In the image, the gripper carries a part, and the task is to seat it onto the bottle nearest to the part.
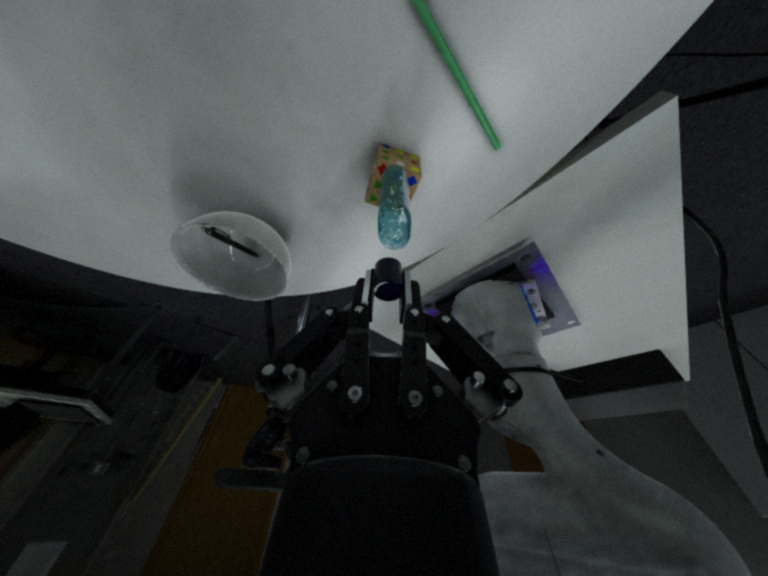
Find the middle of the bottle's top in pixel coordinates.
x=393, y=231
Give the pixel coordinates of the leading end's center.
x=388, y=267
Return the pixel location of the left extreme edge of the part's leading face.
x=374, y=267
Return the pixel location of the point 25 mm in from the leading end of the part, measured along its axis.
x=388, y=290
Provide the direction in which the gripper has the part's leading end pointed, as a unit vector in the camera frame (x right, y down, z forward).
[0.01, -0.74, 0.68]
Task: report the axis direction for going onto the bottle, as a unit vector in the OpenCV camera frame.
[0.03, -0.75, 0.66]
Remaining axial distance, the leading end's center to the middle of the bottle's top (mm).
39.3 mm
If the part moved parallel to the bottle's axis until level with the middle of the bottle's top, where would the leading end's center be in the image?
x=389, y=238
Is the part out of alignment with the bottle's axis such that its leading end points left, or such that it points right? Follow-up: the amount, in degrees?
left, 1°
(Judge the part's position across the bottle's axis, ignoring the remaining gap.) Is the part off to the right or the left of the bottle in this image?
The left
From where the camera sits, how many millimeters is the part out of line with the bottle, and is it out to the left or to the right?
4.2 mm, to the left
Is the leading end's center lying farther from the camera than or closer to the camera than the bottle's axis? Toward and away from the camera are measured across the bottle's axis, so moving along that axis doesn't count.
farther
